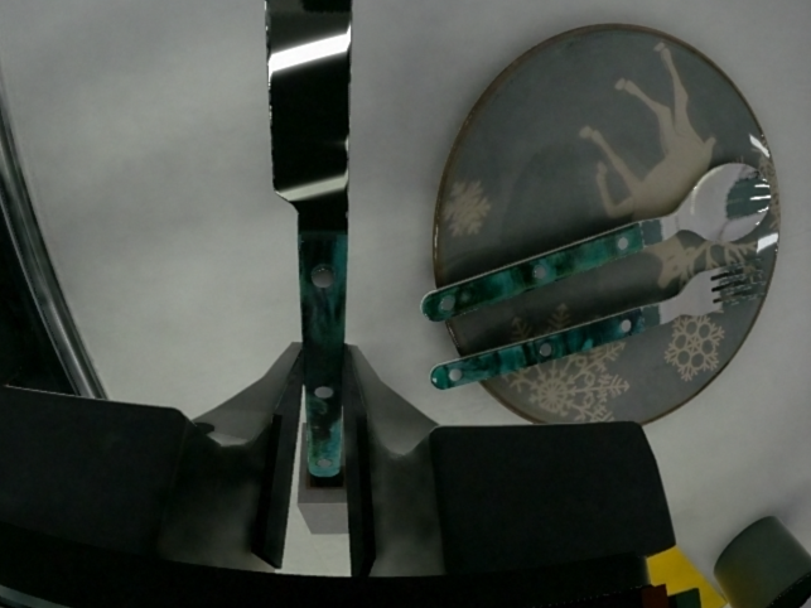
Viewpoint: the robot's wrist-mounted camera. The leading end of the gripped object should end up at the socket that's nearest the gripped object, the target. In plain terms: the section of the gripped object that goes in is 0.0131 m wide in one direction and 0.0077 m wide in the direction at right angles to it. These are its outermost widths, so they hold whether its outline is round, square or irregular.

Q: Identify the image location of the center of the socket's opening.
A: (326, 477)
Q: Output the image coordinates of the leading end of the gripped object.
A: (324, 470)
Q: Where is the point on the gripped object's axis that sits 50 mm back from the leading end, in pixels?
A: (324, 400)
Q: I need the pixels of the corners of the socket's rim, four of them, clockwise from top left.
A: (310, 468), (343, 467), (343, 487), (309, 487)
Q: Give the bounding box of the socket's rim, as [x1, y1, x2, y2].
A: [309, 467, 343, 487]
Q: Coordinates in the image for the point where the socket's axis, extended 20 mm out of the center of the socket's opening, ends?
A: (321, 457)
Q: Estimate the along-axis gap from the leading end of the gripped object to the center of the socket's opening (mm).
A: 5 mm
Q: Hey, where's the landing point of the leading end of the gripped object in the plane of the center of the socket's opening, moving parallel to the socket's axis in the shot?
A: (325, 475)
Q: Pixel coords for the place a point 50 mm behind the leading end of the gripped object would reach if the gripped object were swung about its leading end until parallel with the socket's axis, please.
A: (307, 407)
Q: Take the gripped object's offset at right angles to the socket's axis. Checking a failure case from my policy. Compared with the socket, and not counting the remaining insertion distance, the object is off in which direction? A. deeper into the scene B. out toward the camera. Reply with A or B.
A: A
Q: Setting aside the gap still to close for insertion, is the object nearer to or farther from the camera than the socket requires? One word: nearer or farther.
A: farther
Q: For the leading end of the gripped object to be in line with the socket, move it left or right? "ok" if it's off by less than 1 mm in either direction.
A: ok
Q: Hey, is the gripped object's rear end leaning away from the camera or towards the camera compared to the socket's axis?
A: Away
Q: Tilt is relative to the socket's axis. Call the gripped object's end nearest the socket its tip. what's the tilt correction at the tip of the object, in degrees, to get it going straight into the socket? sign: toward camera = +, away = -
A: -2°
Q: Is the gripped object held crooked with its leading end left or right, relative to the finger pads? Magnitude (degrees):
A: Right, 1°
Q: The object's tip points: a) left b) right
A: a
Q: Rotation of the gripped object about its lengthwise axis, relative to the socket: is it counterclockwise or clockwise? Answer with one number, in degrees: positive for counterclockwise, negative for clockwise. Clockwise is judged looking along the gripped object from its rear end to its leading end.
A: 1
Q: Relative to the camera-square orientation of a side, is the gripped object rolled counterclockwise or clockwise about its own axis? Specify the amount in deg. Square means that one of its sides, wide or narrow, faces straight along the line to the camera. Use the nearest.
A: Clockwise, 1°
